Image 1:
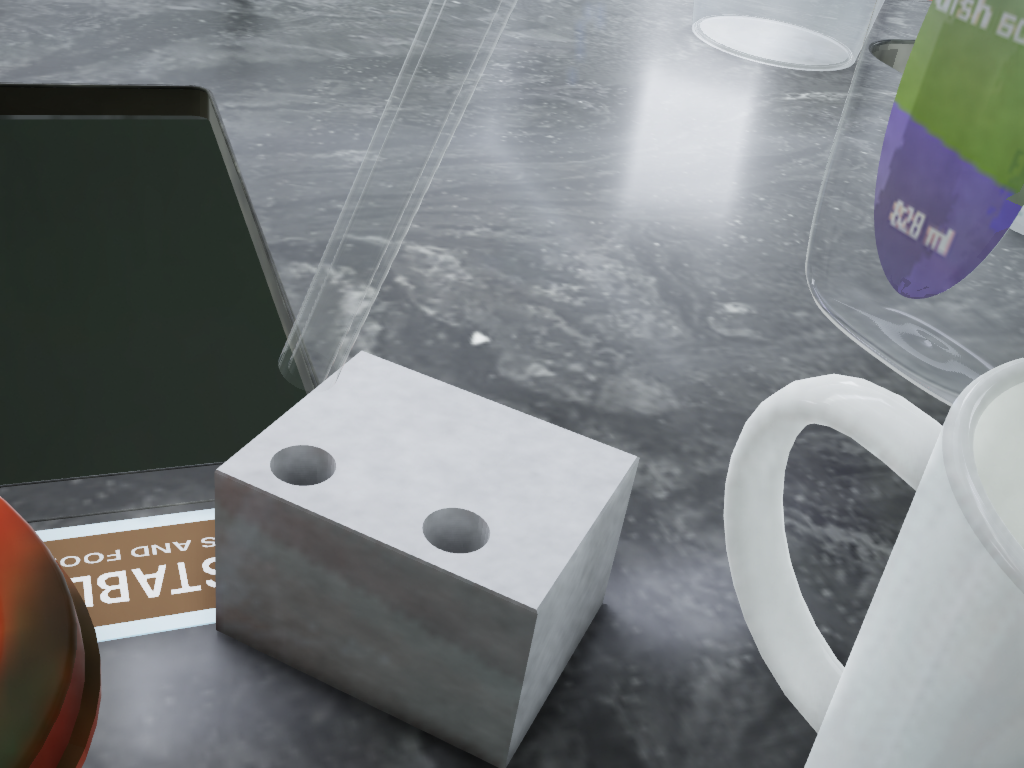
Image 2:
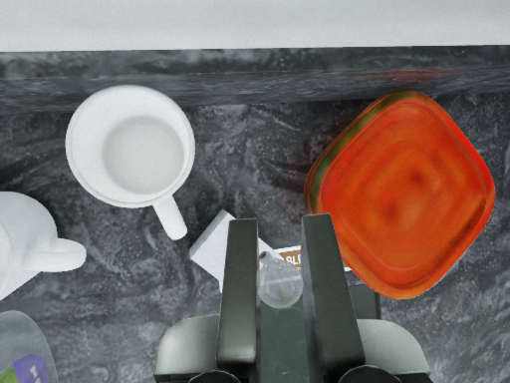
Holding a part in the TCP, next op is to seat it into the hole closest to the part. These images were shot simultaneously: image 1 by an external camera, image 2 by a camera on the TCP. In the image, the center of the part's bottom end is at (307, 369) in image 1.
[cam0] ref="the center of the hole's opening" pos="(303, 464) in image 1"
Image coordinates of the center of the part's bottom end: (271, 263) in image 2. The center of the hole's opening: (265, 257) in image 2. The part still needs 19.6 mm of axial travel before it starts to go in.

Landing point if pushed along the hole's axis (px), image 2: (265, 257)
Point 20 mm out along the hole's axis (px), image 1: (307, 368)
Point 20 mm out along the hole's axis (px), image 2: (271, 263)
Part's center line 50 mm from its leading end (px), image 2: (271, 264)

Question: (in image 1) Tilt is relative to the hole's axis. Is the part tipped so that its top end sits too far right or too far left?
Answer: right

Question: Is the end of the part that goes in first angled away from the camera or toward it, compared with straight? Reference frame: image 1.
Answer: away

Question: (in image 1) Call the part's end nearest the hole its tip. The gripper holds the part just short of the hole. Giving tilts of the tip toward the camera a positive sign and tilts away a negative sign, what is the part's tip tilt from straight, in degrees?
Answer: -10°
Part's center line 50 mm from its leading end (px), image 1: (420, 119)
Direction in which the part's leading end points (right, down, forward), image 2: [0.04, 0.18, 0.98]
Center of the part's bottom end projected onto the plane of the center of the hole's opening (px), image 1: (303, 464)

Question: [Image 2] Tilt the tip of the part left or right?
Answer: Left

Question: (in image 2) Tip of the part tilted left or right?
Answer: Right
